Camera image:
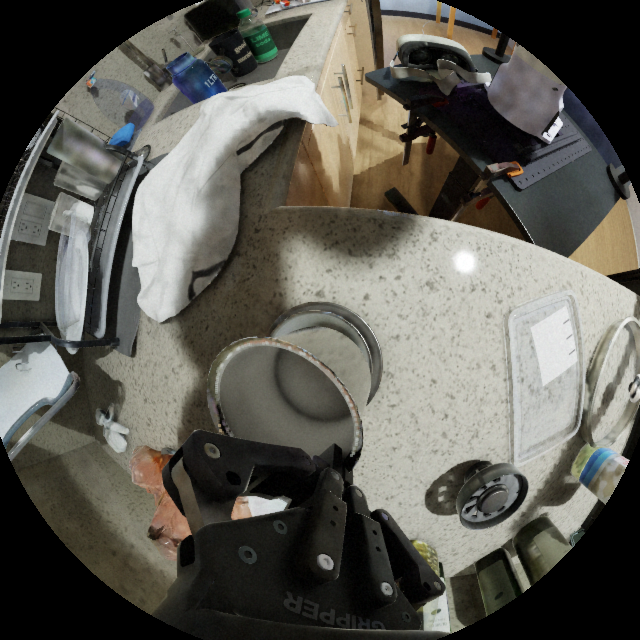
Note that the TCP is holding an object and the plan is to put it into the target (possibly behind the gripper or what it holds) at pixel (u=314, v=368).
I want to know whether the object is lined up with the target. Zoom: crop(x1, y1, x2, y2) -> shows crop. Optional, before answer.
crop(230, 270, 430, 470)
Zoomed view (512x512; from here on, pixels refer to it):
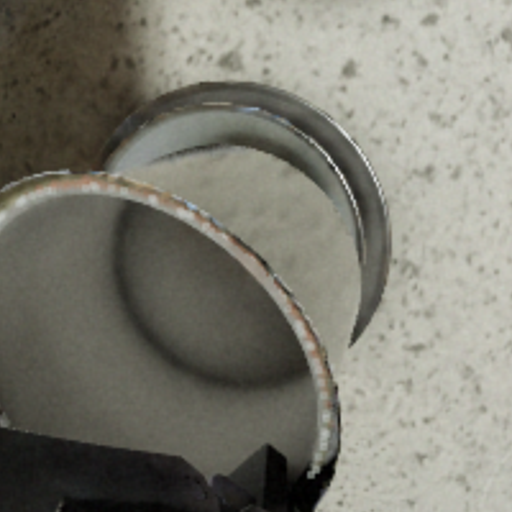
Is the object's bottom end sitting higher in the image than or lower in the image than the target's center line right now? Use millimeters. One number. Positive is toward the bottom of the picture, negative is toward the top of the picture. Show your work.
Leading end at (229, 273), target at (215, 251)
Gap along the axis ≈ 22.9 mm
Pushed straight in, it lands at (243, 259)
Its miss has a component of 6.5 px toward the bottom of the picture
Scale that way ≈ 2.59 px/mm
Offset = 6.5 / 2.59 = 2.5 mm
Answer: 2.5
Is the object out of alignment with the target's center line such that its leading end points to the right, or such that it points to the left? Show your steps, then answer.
Leading end at (229, 273)
50 mm back along its center line: (166, 339)
If it were straight, that would be at (187, 318)
The difference has a component of 22.6 px to the left
At about 3.66 px/mm, that's 22.6 / 3.66 = 6.2 mm
Its back end leans asin(6.2 / 50) = 7° that way, so its leading end points to the right
Answer: Right
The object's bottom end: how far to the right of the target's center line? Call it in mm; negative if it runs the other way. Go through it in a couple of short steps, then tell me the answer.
Leading end at (229, 273), target at (215, 251)
Gap along the axis ≈ 22.9 mm
Pushed straight in, it lands at (243, 259)
Its miss has a component of 27.5 px to the right
Scale that way ≈ 2.61 px/mm
Offset = 27.5 / 2.61 = 10.5 mm
Answer: 10.5
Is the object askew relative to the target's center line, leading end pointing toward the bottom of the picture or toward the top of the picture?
Up
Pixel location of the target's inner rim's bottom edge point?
(216, 381)
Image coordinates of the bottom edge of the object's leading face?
(235, 383)
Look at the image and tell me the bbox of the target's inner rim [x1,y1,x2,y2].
[87, 109, 358, 380]
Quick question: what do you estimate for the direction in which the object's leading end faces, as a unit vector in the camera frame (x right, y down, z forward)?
[0.33, -0.14, 0.93]
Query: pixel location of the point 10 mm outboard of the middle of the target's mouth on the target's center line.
(208, 256)
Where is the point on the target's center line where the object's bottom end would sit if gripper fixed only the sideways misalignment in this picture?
(199, 264)
